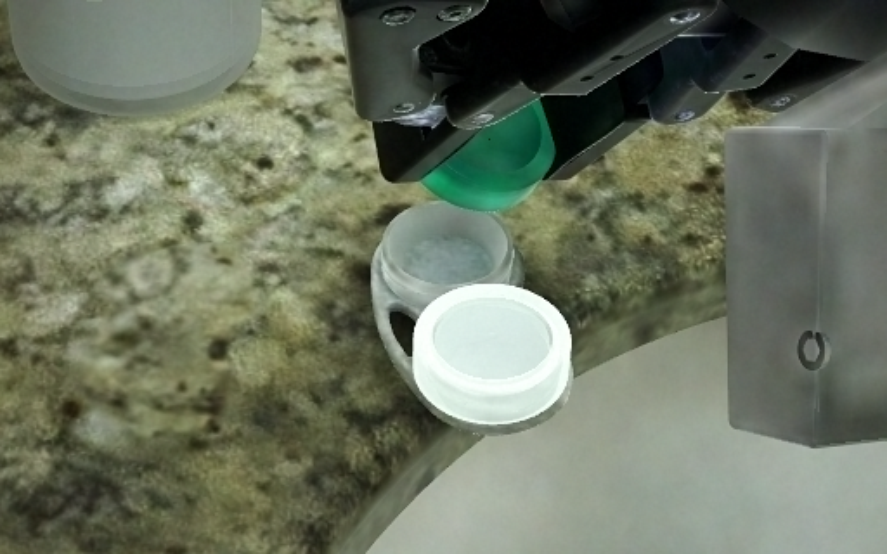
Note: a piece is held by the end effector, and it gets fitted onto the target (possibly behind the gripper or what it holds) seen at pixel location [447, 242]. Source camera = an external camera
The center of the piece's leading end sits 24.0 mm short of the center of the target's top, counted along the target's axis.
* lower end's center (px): [469, 145]
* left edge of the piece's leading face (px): [396, 127]
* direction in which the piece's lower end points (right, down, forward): [-0.37, 0.48, 0.80]
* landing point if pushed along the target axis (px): [466, 235]
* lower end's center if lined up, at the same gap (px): [449, 153]
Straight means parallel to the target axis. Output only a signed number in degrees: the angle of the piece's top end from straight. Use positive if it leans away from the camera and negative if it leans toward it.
-15
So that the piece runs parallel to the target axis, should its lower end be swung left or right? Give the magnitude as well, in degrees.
right, 21 degrees
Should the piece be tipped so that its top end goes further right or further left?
left
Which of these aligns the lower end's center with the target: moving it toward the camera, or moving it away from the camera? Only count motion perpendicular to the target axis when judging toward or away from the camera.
toward
